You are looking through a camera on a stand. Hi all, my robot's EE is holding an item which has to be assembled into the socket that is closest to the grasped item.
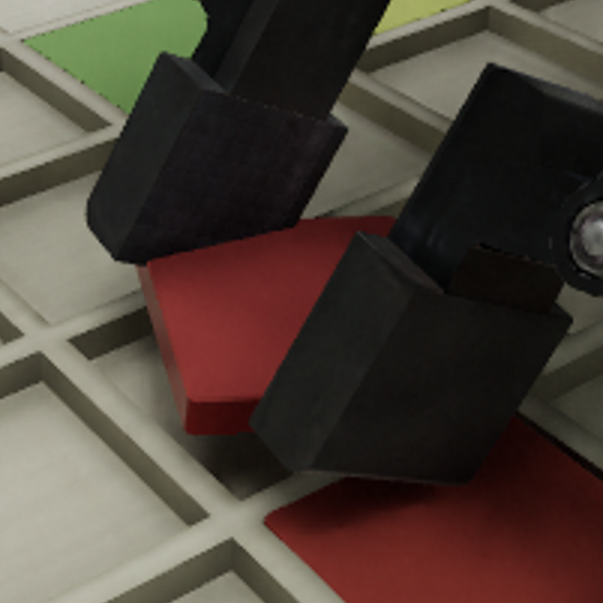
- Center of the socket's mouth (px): (266, 360)
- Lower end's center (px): (296, 332)
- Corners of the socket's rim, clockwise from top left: (64, 339), (286, 246), (479, 382), (240, 503)
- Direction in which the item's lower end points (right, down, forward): [-0.05, 0.86, 0.51]
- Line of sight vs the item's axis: 53 deg
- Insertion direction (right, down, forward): [0.04, 0.86, 0.50]
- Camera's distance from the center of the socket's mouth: 14.0 cm
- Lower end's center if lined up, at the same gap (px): (266, 330)
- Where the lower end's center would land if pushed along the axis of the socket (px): (295, 362)

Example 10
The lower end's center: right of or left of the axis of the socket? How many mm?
Right, 3 mm

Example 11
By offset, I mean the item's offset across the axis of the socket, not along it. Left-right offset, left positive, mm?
-3 mm

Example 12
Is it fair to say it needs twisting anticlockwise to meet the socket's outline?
Yes

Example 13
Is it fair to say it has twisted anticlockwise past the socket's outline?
No

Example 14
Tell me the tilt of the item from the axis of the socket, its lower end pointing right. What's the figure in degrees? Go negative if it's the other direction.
-6

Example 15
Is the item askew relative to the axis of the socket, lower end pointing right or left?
Left

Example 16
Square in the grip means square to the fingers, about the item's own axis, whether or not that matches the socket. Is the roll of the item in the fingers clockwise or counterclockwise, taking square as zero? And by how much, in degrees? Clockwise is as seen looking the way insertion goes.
Clockwise, 17 deg
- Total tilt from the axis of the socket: 6 deg
